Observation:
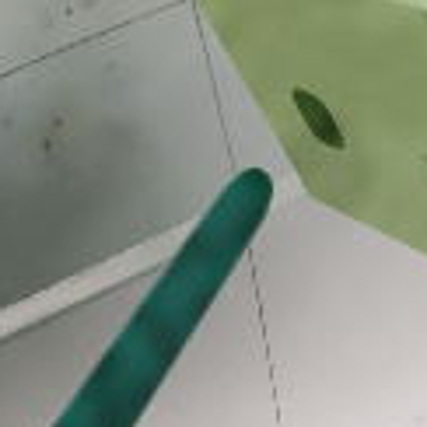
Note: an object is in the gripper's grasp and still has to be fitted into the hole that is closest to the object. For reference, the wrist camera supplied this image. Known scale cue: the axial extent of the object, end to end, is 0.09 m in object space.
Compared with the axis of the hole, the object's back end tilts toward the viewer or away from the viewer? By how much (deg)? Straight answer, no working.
0°
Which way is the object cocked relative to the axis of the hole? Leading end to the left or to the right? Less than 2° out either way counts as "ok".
left
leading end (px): [262, 174]
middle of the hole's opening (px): [318, 119]
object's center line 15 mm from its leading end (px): [172, 310]
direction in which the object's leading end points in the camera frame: [0.55, -0.83, 0.09]
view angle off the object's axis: 73°
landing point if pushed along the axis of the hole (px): [310, 121]
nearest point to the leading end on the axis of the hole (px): [270, 173]
